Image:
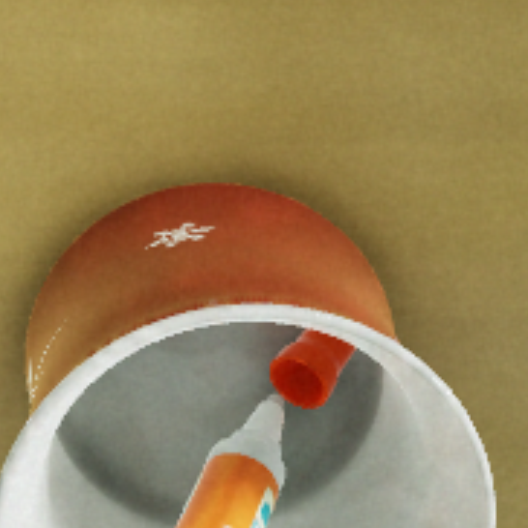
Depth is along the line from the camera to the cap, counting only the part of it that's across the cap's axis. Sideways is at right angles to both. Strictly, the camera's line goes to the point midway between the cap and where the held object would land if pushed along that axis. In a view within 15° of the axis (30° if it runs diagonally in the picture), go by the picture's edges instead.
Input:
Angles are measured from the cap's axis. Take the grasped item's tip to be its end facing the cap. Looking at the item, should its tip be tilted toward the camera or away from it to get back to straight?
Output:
toward

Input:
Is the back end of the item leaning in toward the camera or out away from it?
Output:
toward

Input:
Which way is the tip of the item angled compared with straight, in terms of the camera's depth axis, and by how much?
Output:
Away from the camera, 12.2°

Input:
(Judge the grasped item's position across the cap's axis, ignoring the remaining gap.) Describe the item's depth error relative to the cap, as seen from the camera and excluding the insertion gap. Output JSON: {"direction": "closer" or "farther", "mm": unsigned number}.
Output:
{"direction": "farther", "mm": 3.1}

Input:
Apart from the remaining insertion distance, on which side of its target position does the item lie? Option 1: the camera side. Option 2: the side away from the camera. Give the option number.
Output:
2

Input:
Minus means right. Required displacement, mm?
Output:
-1.6 mm

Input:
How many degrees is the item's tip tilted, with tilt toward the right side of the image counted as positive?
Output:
-9.1°

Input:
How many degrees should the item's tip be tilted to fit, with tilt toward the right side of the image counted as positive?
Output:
9.1°
